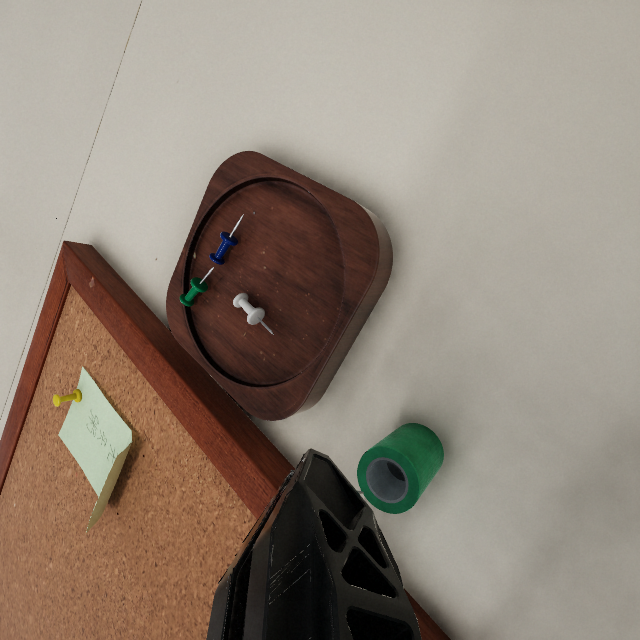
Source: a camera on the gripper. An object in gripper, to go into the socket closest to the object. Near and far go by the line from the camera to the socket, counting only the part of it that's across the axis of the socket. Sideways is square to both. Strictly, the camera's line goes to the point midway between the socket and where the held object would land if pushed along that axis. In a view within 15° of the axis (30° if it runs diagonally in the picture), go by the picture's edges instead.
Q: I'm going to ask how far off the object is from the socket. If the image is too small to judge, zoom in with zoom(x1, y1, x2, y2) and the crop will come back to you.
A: zoom(320, 440, 430, 550)
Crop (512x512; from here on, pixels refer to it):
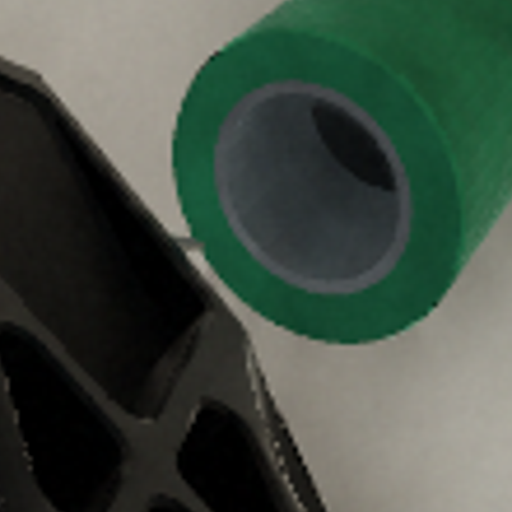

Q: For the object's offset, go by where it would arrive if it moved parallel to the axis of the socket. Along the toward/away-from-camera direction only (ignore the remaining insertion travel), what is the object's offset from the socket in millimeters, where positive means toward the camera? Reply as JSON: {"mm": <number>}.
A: {"mm": -6}

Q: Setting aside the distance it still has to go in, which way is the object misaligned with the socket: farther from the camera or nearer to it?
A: Farther

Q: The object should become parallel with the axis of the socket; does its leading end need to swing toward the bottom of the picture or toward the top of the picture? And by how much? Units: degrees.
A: up, 28 deg

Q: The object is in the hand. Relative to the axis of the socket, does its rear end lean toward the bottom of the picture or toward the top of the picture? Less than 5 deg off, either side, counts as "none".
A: up
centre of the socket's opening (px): (309, 186)
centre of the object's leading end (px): (205, 245)
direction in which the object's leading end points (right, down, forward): [0.76, 0.30, 0.58]
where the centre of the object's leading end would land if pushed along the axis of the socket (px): (232, 219)
